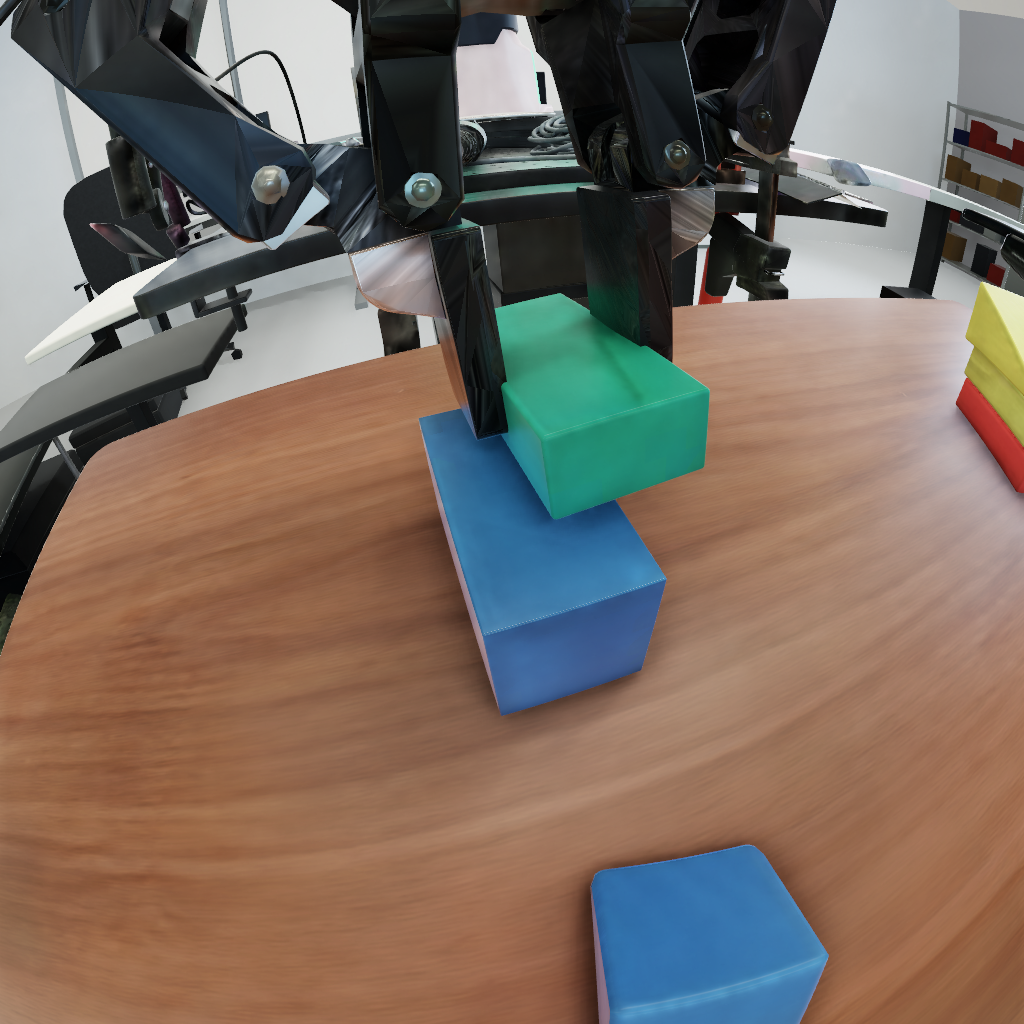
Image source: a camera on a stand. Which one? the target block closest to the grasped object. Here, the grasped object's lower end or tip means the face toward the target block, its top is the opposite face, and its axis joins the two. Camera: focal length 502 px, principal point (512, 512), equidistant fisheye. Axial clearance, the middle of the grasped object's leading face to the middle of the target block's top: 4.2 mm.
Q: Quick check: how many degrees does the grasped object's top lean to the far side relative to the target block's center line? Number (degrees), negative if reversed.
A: +3
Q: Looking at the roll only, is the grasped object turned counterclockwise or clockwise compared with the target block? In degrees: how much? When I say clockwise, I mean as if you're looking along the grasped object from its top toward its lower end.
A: Counterclockwise, 1 degree
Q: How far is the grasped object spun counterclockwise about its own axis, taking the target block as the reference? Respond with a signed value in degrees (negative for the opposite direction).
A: +1
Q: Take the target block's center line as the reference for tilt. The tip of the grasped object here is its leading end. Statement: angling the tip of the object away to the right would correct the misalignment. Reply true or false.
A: false
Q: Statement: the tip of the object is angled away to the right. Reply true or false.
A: true
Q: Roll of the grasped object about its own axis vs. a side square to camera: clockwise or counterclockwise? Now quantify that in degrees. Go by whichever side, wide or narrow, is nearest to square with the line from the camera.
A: Counterclockwise, 19 degrees
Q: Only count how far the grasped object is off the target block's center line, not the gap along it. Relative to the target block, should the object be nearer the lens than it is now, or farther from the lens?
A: Nearer
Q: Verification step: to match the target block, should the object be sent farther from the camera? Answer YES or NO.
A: NO
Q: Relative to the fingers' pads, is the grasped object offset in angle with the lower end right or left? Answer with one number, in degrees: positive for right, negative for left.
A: 0
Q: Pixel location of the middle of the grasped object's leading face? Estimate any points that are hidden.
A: (562, 411)
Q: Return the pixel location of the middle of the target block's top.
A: (518, 481)
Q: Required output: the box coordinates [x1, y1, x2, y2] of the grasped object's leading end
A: [463, 347, 706, 523]
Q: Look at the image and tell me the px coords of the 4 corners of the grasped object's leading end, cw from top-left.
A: (463, 375), (567, 347), (706, 469), (551, 523)
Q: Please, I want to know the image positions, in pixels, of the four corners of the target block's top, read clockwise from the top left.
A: (416, 417), (541, 389), (671, 579), (480, 638)
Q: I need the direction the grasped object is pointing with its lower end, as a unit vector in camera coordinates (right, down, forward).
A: [0.16, 0.75, 0.65]
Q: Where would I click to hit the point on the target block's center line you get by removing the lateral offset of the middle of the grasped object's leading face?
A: (517, 463)
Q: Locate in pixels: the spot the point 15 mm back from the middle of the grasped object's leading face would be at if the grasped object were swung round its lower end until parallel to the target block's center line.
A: (560, 344)
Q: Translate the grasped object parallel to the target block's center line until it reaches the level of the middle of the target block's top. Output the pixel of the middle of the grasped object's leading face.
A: (562, 428)
